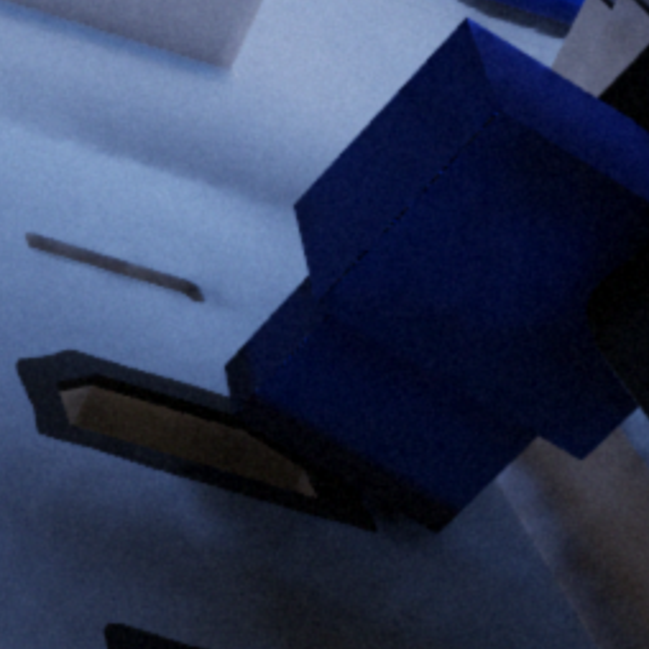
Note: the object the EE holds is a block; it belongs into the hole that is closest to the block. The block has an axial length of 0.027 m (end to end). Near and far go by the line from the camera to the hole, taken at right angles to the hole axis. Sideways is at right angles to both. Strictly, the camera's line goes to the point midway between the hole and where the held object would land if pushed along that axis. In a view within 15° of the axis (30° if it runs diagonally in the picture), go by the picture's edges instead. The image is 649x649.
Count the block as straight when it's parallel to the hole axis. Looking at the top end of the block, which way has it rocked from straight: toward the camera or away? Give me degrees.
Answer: Toward the camera, 4°
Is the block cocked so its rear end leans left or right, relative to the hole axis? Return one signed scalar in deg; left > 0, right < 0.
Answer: -16
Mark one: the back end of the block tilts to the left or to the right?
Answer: right
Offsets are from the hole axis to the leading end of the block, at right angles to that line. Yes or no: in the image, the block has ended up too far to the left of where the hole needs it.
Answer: No
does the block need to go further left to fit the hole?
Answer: yes
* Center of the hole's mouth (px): [187, 429]
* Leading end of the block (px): [328, 441]
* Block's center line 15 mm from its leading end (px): [485, 281]
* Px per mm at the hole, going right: 15.3
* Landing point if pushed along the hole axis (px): [309, 479]
